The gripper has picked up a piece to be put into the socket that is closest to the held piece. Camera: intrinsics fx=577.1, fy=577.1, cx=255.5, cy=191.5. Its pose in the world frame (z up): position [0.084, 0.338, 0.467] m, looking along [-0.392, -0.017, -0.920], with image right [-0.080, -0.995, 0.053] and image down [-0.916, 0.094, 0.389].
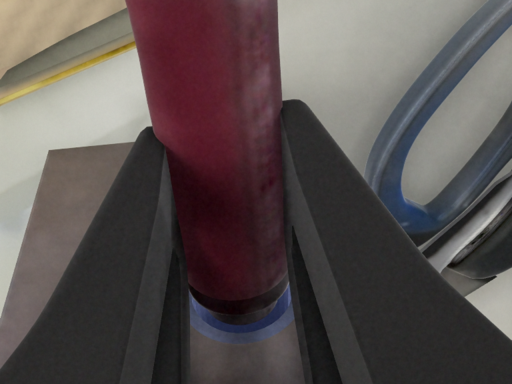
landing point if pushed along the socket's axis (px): (243, 315)
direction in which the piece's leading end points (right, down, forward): [0.07, 0.77, 0.63]
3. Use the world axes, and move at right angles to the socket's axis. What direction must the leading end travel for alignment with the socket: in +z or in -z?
-z
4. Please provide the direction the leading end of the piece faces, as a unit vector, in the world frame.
[-0.96, -0.01, -0.28]
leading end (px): (241, 296)
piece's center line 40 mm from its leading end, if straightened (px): (215, 79)
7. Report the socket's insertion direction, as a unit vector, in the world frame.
[-0.94, 0.00, -0.34]
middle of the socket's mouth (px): (242, 289)
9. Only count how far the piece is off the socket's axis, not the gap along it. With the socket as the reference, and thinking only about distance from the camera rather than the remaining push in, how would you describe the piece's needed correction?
Further from the camera
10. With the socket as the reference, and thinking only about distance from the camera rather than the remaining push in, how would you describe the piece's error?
Closer to the camera than the target
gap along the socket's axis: 5 mm
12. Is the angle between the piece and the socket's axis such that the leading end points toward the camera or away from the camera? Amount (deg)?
toward, 3°
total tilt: 3°
